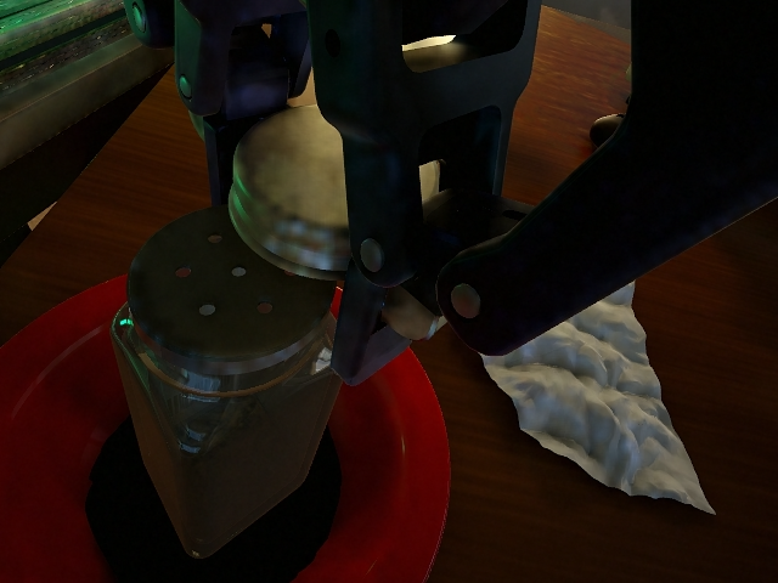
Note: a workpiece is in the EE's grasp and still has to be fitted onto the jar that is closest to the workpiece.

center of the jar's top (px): (239, 269)
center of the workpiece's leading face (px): (333, 203)
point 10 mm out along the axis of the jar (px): (239, 233)
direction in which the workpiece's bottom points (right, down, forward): [-0.20, 0.65, 0.73]
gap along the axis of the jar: 6 mm
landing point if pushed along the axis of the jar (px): (330, 222)

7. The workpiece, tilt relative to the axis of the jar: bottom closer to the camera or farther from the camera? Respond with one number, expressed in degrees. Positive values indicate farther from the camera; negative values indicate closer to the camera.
0

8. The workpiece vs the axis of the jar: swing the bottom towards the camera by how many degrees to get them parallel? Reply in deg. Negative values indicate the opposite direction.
0

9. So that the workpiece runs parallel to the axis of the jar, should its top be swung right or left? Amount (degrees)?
1 deg right

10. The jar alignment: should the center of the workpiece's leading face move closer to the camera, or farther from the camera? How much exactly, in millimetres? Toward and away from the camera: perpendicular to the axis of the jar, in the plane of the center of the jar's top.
18 mm closer
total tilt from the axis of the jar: 1 deg
